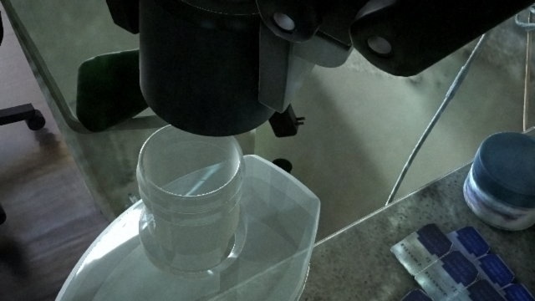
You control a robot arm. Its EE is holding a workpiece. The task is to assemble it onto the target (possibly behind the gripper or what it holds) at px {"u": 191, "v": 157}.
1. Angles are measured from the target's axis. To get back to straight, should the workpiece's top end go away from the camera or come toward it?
Away

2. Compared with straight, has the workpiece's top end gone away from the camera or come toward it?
Toward

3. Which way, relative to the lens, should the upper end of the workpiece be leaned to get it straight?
Away from the lens

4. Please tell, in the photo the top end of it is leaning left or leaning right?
right

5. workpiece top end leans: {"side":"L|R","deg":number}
{"side":"R","deg":5}

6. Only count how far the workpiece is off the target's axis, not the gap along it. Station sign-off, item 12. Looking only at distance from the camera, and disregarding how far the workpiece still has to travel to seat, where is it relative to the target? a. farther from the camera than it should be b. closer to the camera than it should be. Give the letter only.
a

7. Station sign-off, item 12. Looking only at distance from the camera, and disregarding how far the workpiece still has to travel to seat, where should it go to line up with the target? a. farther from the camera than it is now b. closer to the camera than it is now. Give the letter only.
b

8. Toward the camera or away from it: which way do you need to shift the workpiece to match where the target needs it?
Toward

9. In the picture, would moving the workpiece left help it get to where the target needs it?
Yes
